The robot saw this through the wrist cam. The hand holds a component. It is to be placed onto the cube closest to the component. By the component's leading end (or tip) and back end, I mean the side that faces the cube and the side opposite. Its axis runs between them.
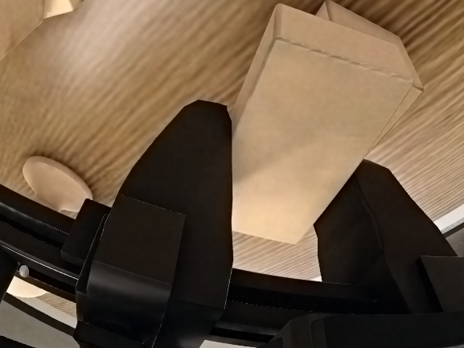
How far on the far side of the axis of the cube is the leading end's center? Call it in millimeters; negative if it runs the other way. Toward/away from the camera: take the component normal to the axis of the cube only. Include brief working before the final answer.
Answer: Leading end at x=288, y=127, cube at x=353, y=111
Gap along the axis ≈ 10.4 mm
Pushed straight on, it lands at x=288, y=100
Its miss has a component of 17.6 px nearer to the camera
Scale that way ≈ 2.81 px/mm
Offset = 17.6 / 2.81 = 6.3 mm
Answer: -6.3
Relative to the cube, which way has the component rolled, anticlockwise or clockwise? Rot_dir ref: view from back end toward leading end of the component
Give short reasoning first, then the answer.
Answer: Across its leading end, its midline runs from x=231, y=110 to x=340, y=141
Matched to the cube, that would run from x=234, y=105 to x=337, y=145
So it's rolled about 7° anticlockwise
Answer: Anticlockwise
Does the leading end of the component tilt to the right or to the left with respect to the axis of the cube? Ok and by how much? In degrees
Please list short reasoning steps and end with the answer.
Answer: Leading end at x=288, y=127
10 mm back along its center line: x=288, y=156
If it were straight, that would be at x=287, y=157
The difference has a component of 0.6 px to the right
At about 4.48 px/mm, that's 0.6 / 4.48 = 0.1 mm
Its back end leans asin(0.1 / 10) = 1° that way, so its leading end points to the left
Answer: 1 degree left
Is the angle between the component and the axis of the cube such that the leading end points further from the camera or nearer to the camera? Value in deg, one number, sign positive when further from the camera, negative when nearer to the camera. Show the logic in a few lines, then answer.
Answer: If it were straight, the component would be seen about 43° from end-on
It's seen about 42° from end-on
Its back end leans 43 - 42 = 1° nearer to the camera, so its leading end points further from the camera
Answer: +1
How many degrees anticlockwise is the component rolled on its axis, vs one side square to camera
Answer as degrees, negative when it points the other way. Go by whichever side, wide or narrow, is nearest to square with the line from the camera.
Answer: -22
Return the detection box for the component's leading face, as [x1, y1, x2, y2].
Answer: [202, 1, 400, 206]
